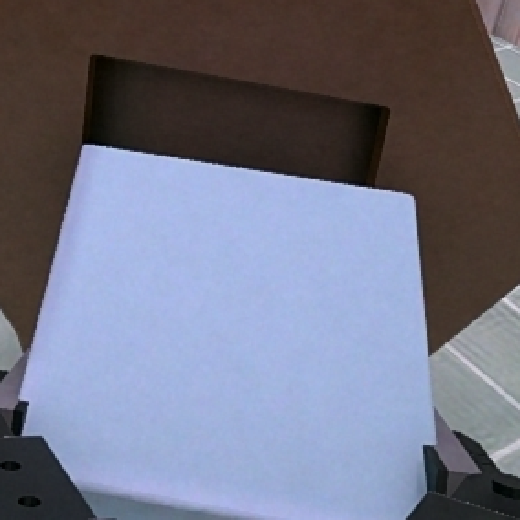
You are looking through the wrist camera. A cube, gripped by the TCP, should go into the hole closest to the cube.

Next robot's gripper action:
Swing the cube's tail end 15° to the near side, pivoting on its leading end. Shift the cube 4 mm left and 4 mm to the near side. Then guide it straight in.
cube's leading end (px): [228, 263]
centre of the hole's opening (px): [216, 202]
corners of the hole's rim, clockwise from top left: [74, 53], [395, 90], [341, 335], [69, 295]
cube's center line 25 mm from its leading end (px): [218, 362]
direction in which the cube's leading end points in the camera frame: [0.16, -0.68, 0.72]
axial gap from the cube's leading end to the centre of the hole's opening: 17 mm
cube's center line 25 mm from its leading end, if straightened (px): [220, 343]
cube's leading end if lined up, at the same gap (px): [211, 245]
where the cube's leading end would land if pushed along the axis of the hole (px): [232, 219]
